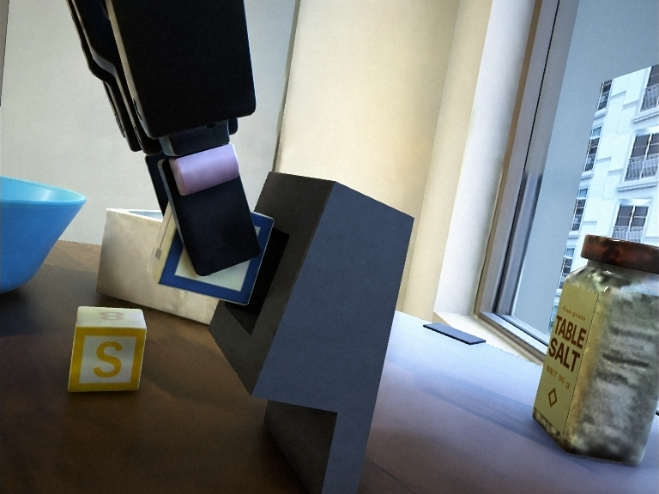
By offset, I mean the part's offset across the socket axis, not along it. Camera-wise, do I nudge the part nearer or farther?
nearer
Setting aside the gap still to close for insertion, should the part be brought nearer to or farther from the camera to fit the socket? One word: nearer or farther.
nearer
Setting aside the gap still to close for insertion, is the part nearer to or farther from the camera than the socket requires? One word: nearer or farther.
farther
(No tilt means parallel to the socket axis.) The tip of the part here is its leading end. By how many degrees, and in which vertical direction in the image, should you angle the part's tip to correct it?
2° down
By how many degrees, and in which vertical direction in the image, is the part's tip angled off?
2° up
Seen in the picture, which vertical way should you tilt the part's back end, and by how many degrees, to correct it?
Up, 2°
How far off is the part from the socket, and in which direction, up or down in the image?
4.8 mm up
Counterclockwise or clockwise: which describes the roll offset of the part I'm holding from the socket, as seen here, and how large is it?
Counterclockwise, 5°.
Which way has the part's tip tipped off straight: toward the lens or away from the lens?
Toward the lens, by 2°.
